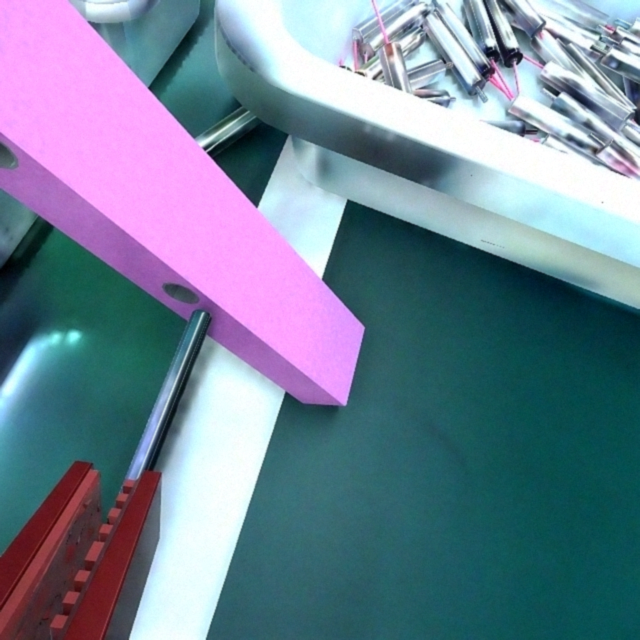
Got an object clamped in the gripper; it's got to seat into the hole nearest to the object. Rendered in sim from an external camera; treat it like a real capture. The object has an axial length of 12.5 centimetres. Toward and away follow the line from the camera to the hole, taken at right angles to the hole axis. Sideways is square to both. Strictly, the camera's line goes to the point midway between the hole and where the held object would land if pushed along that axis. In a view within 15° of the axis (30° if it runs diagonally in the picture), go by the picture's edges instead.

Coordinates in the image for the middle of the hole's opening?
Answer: (180, 293)
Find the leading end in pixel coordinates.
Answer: (203, 311)
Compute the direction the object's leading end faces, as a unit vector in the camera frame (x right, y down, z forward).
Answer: [0.29, -0.91, 0.29]
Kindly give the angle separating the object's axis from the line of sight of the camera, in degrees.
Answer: 77°
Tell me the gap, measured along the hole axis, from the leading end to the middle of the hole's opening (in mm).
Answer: 3 mm
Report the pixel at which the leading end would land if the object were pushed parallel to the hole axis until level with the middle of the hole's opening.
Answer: (208, 301)
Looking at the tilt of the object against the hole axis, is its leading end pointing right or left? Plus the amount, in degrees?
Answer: Left, 1°
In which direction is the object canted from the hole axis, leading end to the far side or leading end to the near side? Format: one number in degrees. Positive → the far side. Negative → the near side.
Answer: -9
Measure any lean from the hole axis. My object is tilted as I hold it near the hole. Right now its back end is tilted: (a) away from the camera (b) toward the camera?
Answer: a
